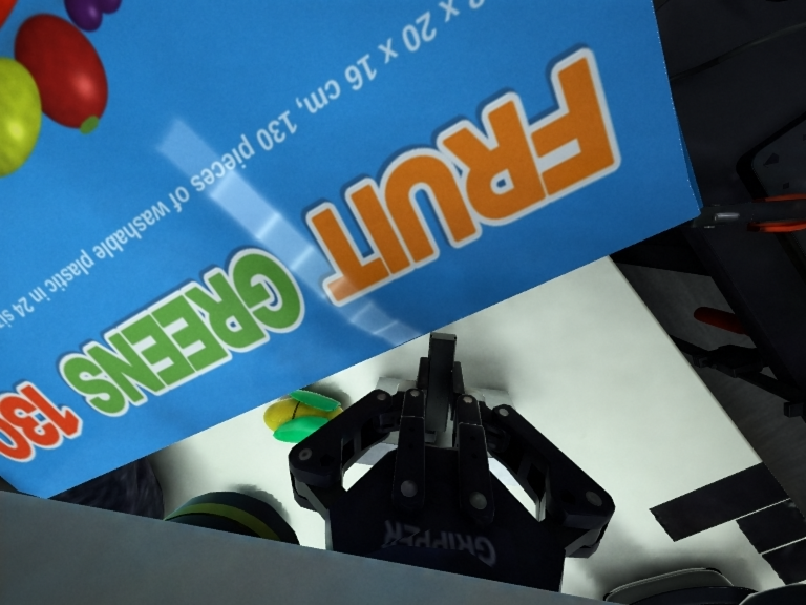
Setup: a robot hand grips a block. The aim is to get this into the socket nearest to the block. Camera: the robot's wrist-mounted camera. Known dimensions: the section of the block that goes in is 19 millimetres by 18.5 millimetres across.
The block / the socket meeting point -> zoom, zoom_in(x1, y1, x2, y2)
zoom_in(320, 300, 490, 470)
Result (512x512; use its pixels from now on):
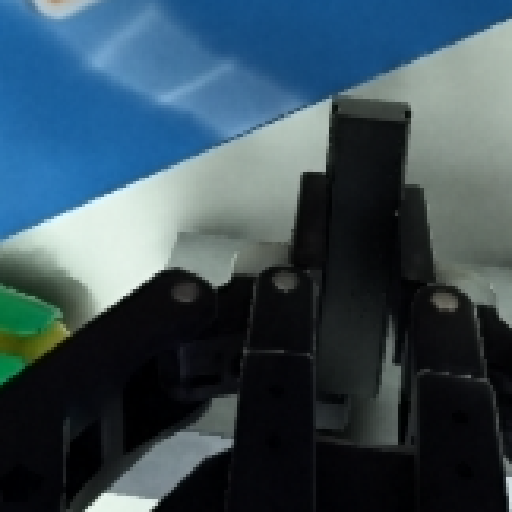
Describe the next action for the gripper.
Tilt the block's tail end 3.4° closer to the camera, pivoting on its leading end. Shift the block 8 mm left and 2 mm closer to the camera. Then guide it straight in.
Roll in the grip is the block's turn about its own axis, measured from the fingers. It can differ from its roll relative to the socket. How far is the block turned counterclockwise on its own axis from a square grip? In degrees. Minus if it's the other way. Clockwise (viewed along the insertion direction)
-1.3
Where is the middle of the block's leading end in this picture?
x=343, y=373
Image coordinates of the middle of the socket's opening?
x=306, y=394
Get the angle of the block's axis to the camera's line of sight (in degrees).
55.4
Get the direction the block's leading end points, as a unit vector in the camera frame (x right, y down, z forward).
[-0.07, 0.98, 0.19]
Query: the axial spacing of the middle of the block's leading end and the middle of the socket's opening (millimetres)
6
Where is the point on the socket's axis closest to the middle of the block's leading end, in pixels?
x=308, y=374
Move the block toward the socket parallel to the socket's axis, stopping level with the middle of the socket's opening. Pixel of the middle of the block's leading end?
x=341, y=393
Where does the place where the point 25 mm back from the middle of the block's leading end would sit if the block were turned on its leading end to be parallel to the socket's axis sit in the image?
x=352, y=283
